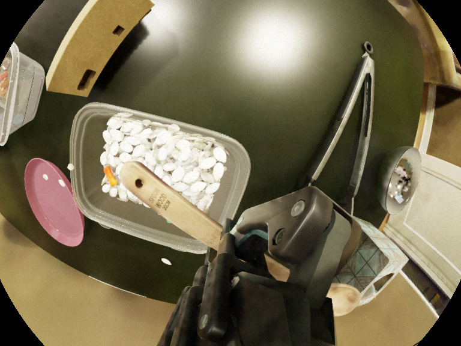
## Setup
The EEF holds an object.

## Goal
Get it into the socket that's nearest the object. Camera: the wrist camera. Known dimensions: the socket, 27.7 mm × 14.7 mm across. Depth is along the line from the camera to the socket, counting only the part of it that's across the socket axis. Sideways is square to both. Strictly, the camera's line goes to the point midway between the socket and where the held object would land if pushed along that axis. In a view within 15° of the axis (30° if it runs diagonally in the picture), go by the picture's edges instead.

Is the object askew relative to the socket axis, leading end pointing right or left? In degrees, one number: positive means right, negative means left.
-15

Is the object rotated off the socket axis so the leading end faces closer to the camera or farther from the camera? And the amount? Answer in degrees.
0°

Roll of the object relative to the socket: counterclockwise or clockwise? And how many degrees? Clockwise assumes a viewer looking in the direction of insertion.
clockwise, 9°

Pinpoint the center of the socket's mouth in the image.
(86, 80)

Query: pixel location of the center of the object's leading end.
(123, 167)

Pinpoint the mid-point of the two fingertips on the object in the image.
(228, 235)

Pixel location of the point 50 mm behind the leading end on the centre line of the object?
(171, 205)

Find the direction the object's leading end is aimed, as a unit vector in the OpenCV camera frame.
[-0.81, -0.58, -0.06]

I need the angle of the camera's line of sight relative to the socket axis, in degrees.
34°

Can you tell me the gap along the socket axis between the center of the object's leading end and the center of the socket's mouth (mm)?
125.3 mm

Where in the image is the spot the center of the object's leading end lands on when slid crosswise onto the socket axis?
(128, 161)

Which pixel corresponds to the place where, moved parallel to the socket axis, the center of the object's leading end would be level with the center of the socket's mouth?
(82, 84)

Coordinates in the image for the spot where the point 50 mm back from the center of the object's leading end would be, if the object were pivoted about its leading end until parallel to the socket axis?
(159, 218)
